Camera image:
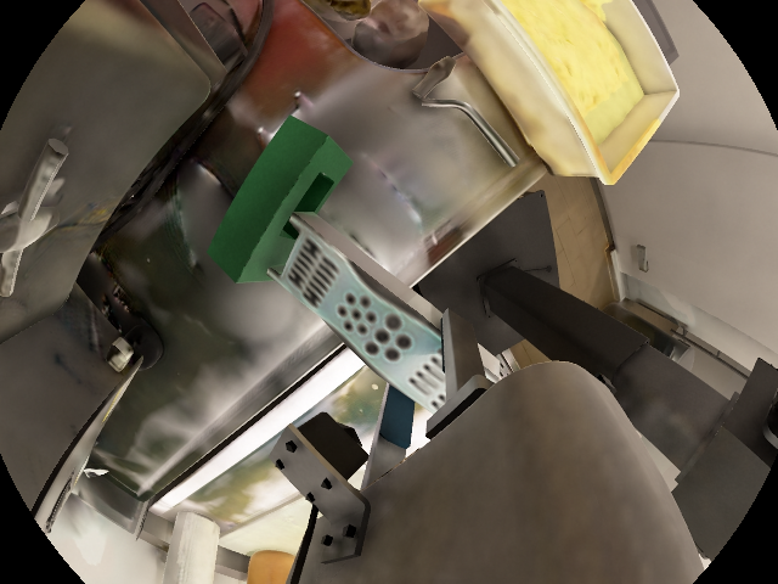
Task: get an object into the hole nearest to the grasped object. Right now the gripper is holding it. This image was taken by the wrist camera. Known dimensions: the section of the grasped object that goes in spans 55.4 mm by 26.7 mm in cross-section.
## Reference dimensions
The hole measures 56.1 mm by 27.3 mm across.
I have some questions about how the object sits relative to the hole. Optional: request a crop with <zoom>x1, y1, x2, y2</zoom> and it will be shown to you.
<zoom>190, 50, 510, 370</zoom>
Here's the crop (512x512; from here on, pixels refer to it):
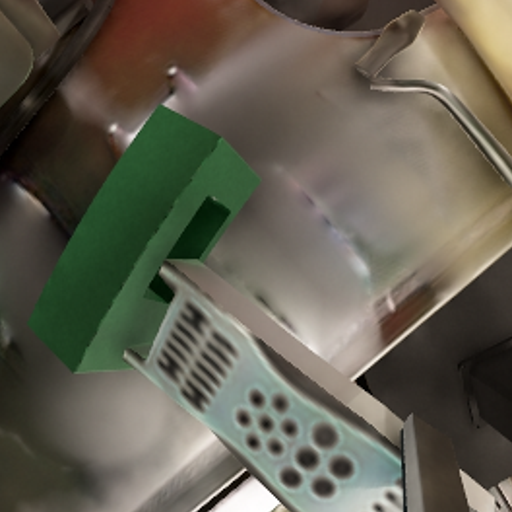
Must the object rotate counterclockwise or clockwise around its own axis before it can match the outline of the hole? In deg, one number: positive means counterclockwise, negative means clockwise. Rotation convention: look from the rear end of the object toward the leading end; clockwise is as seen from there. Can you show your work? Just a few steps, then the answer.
Across its leading end, its midline runs from (136, 355) to (181, 258)
Matched to the hole, that would run from (127, 356) to (189, 259)
So it's rolled about 15° counterclockwise
=> -15
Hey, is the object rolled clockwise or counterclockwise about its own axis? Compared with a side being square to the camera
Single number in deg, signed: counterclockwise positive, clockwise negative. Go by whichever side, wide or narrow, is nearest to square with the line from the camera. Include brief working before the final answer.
Across its leading end, its midline runs from (136, 355) to (181, 258)
Square to the camera, that would run from (119, 354) to (195, 264)
So it's rolled about 30° counterclockwise
=> 30
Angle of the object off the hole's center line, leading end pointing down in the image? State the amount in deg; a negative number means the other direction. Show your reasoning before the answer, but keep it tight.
Leading end at (157, 309)
50 mm back along its center line: (234, 375)
If it were straight, that would be at (236, 373)
The difference has a component of 2.3 px down in the image
At about 2.31 px/mm, that's 2.3 / 2.31 = 1.0 mm
Its rear end leans asin(1.0 / 50) = 1° that way, so its leading end points up in the image
=> -1
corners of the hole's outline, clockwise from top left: (209, 193), (232, 210), (169, 304), (140, 298)
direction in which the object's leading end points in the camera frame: [-0.77, -0.62, 0.13]
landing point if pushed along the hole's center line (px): (149, 302)
